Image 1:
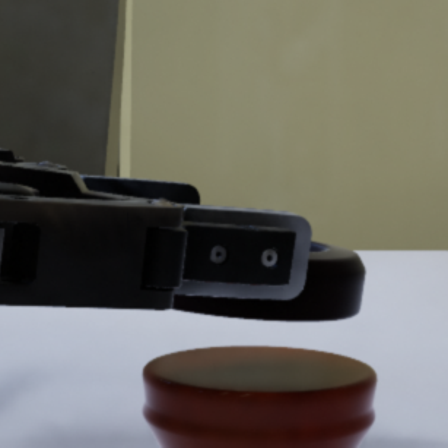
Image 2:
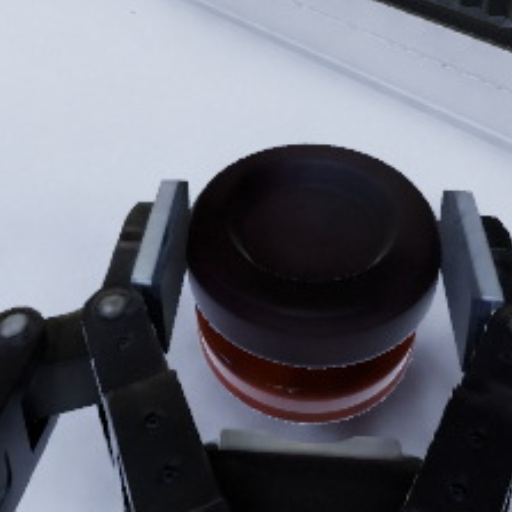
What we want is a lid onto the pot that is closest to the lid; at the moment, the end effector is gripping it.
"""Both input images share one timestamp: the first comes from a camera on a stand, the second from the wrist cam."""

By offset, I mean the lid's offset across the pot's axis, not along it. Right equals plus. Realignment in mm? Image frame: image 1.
6 mm
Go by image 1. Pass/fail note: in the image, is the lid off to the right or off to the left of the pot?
Off to the left
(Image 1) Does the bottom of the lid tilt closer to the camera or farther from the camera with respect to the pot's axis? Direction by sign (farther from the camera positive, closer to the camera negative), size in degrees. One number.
-3
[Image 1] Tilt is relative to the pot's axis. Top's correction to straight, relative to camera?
3° toward the camera.
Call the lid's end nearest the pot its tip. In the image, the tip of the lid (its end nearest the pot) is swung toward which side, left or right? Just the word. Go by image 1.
left
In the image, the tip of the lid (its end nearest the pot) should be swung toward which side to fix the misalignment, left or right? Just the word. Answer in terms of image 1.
right
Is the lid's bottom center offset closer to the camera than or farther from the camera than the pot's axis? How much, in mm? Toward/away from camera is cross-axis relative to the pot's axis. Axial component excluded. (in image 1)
Closer, 4 mm
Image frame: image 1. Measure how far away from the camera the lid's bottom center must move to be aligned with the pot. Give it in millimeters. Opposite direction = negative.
4
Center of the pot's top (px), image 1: [259, 367]
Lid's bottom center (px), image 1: [240, 303]
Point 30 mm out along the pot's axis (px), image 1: [261, 260]
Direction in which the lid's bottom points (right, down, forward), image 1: [-0.09, 0.99, 0.08]
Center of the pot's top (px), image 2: [306, 286]
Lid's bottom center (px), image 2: [310, 262]
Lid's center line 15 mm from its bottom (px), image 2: [311, 219]
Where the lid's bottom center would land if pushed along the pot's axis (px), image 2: [309, 306]
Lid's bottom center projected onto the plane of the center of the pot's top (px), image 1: [238, 370]
